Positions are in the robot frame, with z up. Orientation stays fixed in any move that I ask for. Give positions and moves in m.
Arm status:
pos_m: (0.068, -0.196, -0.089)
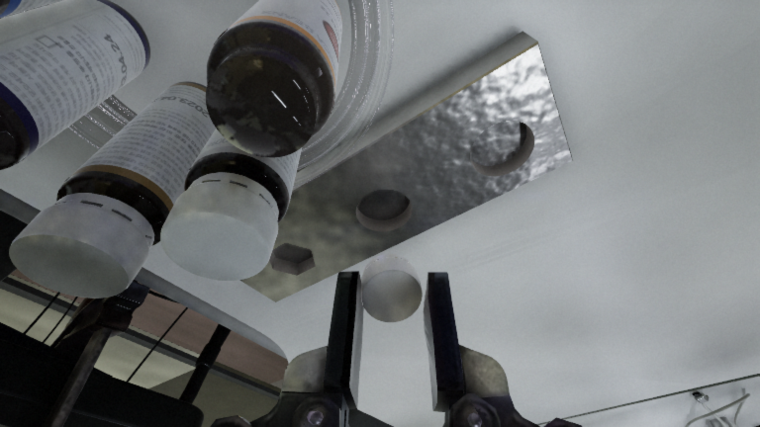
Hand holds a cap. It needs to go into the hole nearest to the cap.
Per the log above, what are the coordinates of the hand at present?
(0.068, -0.196, -0.089)

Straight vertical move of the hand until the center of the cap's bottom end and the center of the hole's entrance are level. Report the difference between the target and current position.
(0.000, 0.000, -0.036)
